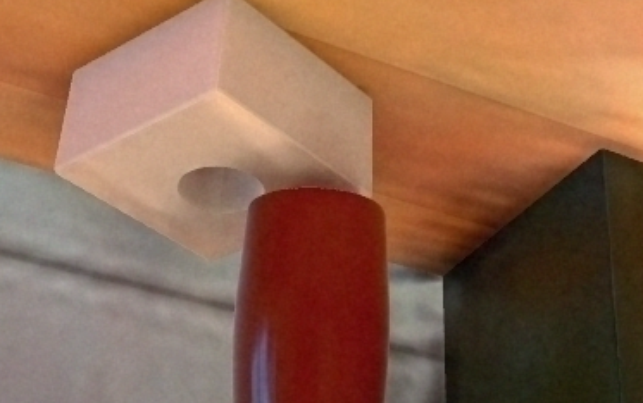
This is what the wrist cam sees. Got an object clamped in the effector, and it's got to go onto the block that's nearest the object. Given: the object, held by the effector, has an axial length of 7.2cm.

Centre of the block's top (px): (213, 187)
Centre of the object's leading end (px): (316, 210)
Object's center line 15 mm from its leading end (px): (311, 330)
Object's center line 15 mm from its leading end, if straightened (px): (312, 322)
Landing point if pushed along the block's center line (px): (318, 175)

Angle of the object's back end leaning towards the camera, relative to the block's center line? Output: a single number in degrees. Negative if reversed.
-11

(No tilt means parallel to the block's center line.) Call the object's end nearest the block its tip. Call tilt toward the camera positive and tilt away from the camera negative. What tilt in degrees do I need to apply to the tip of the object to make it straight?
-11°

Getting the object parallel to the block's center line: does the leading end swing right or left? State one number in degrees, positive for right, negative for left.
0

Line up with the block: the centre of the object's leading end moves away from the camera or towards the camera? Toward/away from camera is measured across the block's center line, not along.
Away

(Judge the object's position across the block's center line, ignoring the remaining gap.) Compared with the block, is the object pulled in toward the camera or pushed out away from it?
Pulled in
